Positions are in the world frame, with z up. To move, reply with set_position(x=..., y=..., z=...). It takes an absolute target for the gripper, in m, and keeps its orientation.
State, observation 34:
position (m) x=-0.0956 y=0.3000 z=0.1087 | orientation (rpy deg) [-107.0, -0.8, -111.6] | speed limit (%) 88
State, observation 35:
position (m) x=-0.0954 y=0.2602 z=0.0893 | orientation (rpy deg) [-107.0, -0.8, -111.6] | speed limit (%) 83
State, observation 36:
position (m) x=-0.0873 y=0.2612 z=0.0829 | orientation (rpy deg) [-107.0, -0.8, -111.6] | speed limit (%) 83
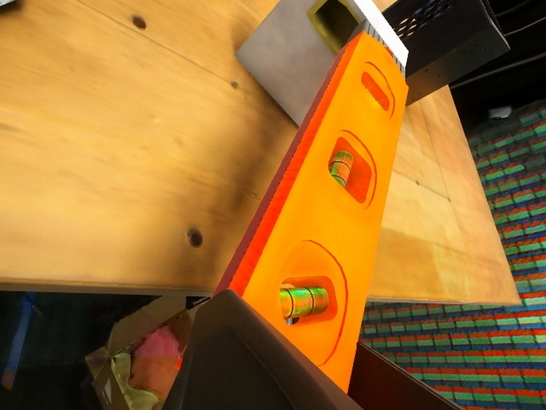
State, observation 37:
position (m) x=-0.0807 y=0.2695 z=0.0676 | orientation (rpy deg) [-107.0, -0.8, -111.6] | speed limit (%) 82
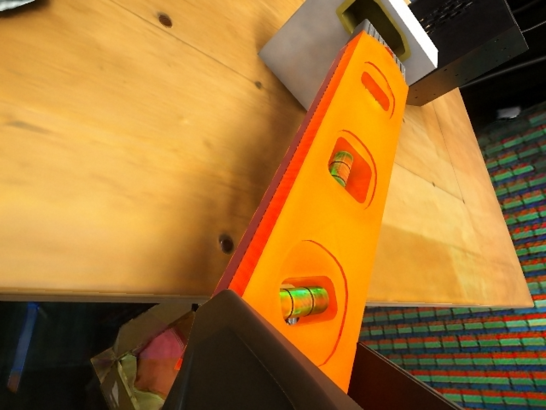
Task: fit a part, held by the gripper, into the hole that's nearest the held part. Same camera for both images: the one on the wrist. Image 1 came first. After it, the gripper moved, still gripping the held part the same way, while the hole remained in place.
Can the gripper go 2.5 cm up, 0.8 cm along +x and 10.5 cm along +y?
set_position(x=-0.0727, y=0.3745, z=0.0926)

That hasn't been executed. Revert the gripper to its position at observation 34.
set_position(x=-0.0956, y=0.3000, z=0.1087)
